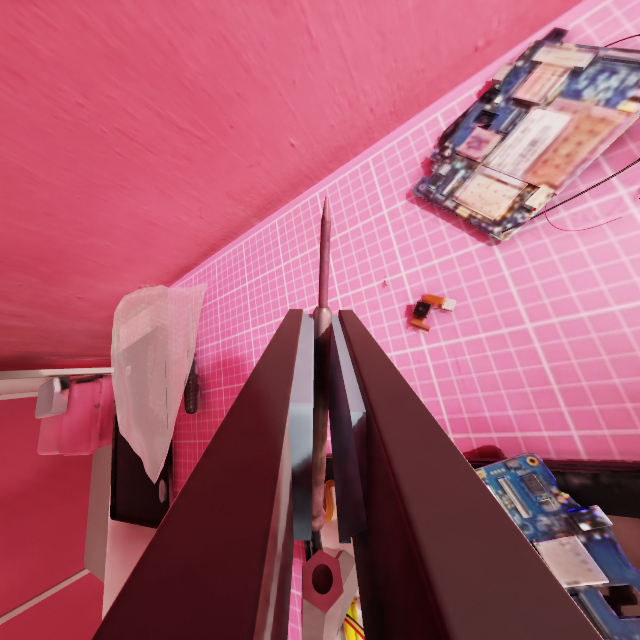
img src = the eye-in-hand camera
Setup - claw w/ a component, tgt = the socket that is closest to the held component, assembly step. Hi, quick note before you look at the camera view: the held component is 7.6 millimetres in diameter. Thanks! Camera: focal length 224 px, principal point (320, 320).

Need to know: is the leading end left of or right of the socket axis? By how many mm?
left, 5 mm
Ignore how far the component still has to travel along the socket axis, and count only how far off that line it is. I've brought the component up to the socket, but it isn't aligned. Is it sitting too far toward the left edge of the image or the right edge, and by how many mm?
The left edge, 5 mm
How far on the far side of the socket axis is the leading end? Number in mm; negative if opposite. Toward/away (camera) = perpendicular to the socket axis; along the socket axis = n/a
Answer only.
+5
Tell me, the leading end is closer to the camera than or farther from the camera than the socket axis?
farther
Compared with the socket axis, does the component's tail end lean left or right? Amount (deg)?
left, 1°
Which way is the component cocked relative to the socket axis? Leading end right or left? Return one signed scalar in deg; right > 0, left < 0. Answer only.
+1
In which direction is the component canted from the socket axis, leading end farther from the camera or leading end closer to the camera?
closer
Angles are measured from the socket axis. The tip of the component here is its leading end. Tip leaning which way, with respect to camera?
Toward the camera.
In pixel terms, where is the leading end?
(314, 520)
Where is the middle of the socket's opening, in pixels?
(322, 578)
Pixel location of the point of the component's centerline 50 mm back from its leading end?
(319, 410)
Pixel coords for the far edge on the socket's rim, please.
(323, 563)
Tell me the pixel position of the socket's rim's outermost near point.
(321, 594)
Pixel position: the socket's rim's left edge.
(311, 576)
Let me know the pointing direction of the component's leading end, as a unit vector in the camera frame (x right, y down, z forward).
[-0.03, 0.95, 0.30]
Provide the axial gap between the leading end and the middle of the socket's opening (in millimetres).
29 mm
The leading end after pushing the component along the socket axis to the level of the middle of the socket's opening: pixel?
(312, 560)
